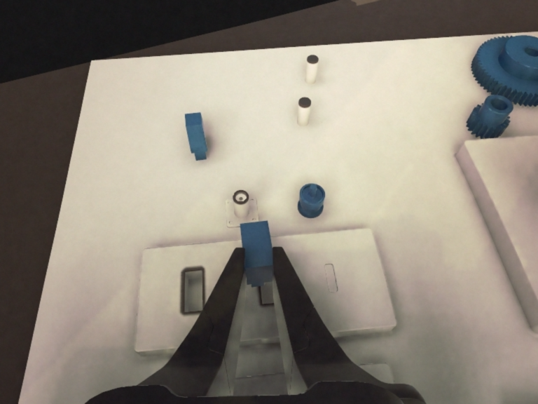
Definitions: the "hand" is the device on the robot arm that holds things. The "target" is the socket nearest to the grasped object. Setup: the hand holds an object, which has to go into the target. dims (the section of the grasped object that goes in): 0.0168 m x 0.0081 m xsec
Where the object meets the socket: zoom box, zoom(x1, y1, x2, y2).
zoom(210, 230, 310, 330)
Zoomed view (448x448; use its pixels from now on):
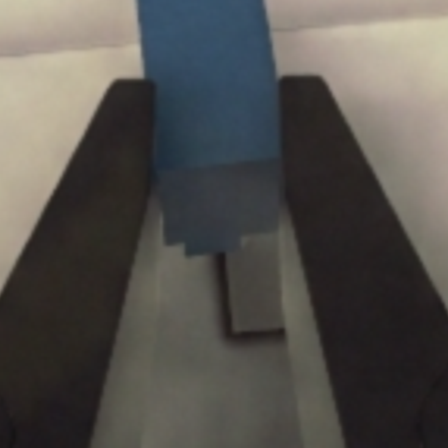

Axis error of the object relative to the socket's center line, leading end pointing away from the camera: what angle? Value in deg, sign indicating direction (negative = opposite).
-1

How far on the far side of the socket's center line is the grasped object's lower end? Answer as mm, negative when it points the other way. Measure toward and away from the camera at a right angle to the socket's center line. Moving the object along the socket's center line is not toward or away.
4.9

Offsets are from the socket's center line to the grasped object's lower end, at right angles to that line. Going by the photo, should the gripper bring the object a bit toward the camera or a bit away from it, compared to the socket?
A bit toward the camera, 4.9 mm.

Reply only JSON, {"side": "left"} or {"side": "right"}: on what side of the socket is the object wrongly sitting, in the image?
{"side": "left"}

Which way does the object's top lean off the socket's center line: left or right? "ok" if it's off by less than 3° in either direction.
ok

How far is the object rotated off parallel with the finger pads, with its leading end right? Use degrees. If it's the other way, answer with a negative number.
0

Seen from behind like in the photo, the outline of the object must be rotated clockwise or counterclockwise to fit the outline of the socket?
clockwise

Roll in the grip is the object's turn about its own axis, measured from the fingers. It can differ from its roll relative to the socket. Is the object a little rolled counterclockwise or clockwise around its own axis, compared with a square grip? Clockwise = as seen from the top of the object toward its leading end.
counterclockwise

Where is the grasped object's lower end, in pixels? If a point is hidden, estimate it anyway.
[212, 177]

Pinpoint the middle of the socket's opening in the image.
[276, 235]

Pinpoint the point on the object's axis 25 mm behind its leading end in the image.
[208, 66]

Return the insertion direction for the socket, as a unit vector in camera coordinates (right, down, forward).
[0.00, 0.53, 0.85]

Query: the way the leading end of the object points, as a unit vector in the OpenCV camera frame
[-0.01, 0.55, 0.83]

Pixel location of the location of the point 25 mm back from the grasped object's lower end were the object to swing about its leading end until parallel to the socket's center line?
[205, 72]

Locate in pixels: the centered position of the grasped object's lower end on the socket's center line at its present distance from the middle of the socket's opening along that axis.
[276, 220]

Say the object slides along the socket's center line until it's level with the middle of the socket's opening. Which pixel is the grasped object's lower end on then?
[213, 193]
